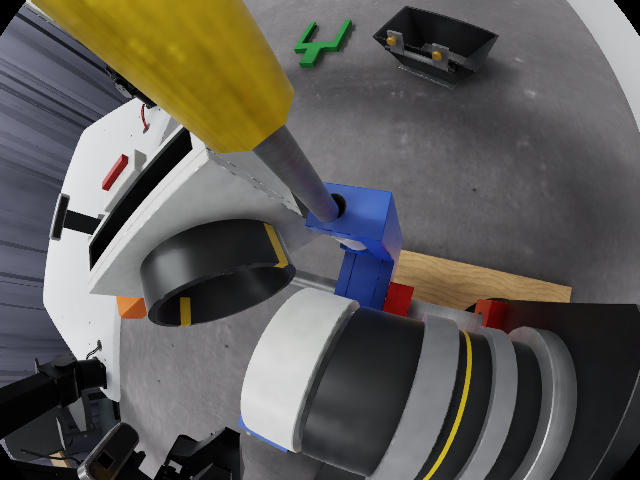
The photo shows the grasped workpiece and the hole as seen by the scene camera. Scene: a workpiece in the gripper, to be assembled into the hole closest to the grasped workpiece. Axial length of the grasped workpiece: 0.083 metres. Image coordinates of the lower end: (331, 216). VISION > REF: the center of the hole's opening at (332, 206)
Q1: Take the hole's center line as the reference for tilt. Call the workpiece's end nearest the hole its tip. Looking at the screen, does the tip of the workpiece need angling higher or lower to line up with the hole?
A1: Higher
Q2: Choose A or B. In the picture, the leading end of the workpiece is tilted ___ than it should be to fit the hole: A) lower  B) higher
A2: A
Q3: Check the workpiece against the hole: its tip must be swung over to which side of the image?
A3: Right
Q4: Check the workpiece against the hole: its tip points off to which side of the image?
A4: Left
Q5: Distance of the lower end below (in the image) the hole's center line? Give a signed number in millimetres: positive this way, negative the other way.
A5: 3.7
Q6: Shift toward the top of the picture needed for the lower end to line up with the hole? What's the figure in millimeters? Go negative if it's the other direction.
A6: 3.7
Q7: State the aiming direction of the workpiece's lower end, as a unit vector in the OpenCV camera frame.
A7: [0.28, 0.22, 0.94]
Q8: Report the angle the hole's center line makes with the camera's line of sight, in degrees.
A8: 25 deg
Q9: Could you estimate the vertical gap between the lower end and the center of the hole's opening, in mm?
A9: 1.2 mm
